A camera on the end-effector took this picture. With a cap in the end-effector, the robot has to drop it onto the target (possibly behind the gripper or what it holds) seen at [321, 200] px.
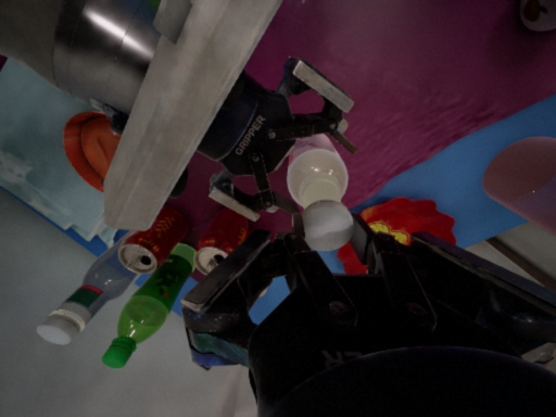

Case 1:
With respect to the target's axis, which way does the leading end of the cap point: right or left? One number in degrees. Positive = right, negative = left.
+0.4
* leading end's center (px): (324, 222)
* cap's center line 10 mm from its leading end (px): (326, 229)
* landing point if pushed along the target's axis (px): (320, 203)
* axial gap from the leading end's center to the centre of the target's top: 32 mm
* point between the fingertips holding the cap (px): (324, 223)
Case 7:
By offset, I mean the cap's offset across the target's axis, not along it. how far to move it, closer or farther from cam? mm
closer, 3 mm
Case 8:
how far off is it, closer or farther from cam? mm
farther, 3 mm
